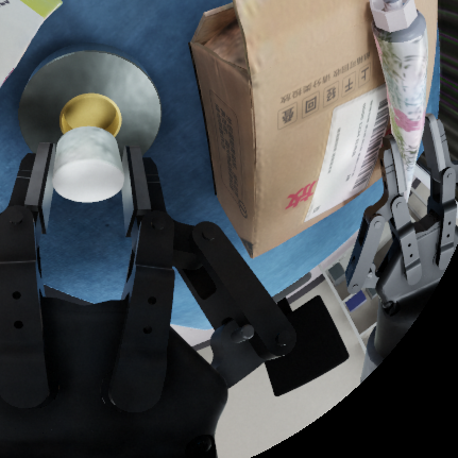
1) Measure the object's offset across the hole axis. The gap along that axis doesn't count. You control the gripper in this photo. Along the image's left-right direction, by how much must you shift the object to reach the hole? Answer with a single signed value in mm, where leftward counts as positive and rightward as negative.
-2 mm

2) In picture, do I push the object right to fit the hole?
Yes

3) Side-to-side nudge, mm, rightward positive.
2 mm

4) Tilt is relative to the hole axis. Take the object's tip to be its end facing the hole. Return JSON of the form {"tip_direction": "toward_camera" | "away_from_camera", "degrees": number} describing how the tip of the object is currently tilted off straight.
{"tip_direction": "toward_camera", "degrees": 13}

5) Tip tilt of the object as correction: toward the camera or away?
As correction, the tip should be tilted 13° away from the camera.
